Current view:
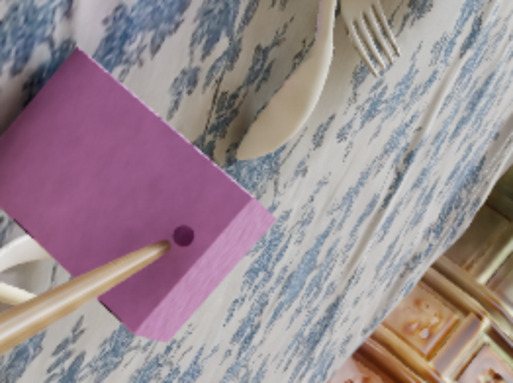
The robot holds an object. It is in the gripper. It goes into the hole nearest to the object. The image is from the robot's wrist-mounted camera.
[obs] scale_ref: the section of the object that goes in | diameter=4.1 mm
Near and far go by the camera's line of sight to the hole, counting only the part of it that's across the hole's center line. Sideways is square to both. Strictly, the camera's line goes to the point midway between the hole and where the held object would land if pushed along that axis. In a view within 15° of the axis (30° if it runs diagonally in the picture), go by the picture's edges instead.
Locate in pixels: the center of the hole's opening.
[183, 235]
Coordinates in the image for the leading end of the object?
[166, 245]
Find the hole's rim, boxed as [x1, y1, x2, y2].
[172, 225, 194, 246]
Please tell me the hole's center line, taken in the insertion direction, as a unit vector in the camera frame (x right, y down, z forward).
[0.30, 0.14, 0.94]
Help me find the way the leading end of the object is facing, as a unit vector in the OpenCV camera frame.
[0.32, -0.15, 0.94]
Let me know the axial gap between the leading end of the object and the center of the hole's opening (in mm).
1
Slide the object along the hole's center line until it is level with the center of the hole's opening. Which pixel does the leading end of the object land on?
[167, 245]
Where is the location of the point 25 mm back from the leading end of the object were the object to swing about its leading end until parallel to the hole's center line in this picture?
[135, 228]
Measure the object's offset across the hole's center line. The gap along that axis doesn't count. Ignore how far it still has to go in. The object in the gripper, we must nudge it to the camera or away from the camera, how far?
To the camera, 2 mm.
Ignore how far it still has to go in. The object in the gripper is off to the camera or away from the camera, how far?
Away from the camera, 2 mm.
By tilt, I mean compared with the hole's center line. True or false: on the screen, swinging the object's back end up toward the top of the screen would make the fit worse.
False
